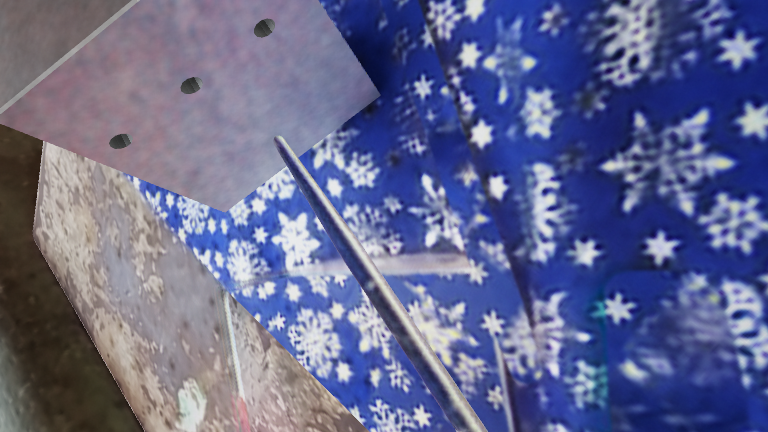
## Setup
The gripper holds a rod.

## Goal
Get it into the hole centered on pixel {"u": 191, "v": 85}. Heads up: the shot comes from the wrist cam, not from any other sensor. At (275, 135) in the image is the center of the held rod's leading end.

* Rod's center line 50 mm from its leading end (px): (405, 332)
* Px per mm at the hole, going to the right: 4.5
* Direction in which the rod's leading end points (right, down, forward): [-0.55, -0.80, 0.25]
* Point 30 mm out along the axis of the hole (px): (251, 187)

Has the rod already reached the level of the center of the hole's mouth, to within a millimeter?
No
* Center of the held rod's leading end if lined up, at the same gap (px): (235, 159)
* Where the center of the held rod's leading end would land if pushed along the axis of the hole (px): (229, 63)
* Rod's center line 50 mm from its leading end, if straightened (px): (400, 334)

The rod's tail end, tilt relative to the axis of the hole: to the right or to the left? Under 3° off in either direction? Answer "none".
none

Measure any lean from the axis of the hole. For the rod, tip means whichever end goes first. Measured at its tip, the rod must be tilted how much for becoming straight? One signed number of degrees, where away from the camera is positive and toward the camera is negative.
+4°

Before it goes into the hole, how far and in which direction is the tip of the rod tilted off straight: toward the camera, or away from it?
4° toward the camera
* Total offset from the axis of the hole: 9.9 mm
